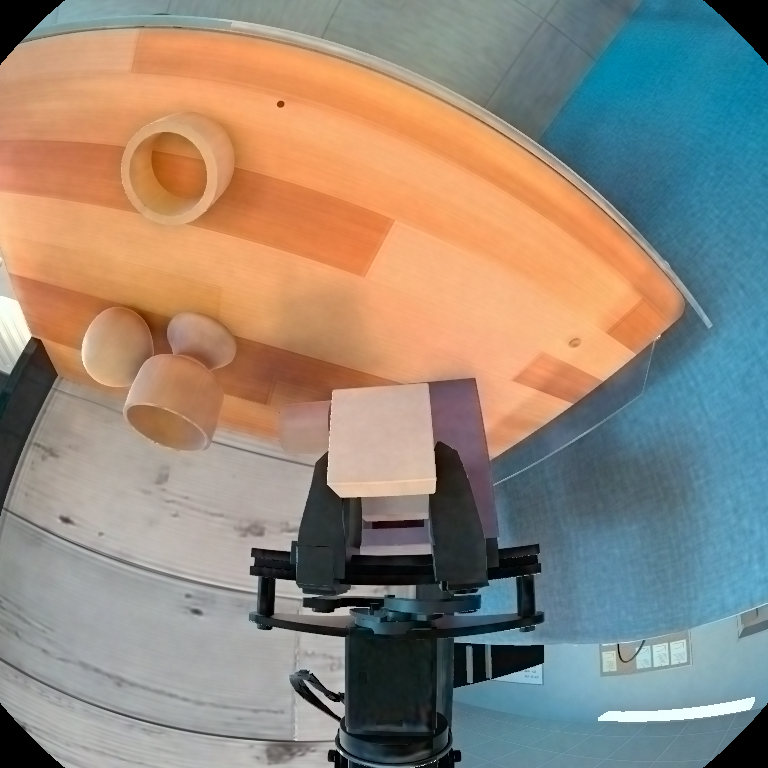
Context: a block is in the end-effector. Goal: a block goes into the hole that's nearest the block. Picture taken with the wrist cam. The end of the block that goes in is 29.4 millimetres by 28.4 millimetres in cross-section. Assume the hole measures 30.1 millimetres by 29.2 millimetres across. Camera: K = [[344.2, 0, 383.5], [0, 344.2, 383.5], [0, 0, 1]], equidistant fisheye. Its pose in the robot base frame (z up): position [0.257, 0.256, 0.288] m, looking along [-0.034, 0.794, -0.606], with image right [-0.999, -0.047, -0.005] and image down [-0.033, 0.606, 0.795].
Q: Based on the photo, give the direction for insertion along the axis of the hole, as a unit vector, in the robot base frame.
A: [-0.20, 0.98, 0.00]
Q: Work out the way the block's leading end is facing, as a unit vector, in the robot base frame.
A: [-0.17, 0.98, -0.10]
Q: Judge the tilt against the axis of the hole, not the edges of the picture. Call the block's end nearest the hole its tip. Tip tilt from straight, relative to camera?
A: 6° away from the camera.
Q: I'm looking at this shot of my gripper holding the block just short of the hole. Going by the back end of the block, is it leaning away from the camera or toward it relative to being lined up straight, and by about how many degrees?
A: Toward the camera, 6°
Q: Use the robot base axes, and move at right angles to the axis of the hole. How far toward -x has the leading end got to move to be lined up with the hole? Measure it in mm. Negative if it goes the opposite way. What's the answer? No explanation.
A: -5
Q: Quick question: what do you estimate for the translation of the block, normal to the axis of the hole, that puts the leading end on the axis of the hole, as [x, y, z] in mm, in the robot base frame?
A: [4.7, 1.0, -1.4]
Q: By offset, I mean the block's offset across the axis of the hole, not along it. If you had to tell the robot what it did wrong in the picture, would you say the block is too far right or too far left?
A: I'd say it's too far right.
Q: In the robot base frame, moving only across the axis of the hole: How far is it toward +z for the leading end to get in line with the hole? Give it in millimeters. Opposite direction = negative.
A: -1
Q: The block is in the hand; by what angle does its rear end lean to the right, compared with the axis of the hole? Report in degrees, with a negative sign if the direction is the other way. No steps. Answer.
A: 0
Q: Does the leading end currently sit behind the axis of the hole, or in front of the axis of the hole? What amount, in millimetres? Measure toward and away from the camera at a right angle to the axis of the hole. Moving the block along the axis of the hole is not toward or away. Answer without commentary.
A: 3 mm in front
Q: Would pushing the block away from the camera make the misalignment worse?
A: No
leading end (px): (398,487)
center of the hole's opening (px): (393,498)
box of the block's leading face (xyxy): [365, 454, 433, 521]
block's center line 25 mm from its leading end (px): (392,470)
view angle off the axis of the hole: 20 deg
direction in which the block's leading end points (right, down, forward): [0.12, 0.52, 0.84]
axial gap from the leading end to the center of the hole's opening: 19 mm
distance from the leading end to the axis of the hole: 5 mm
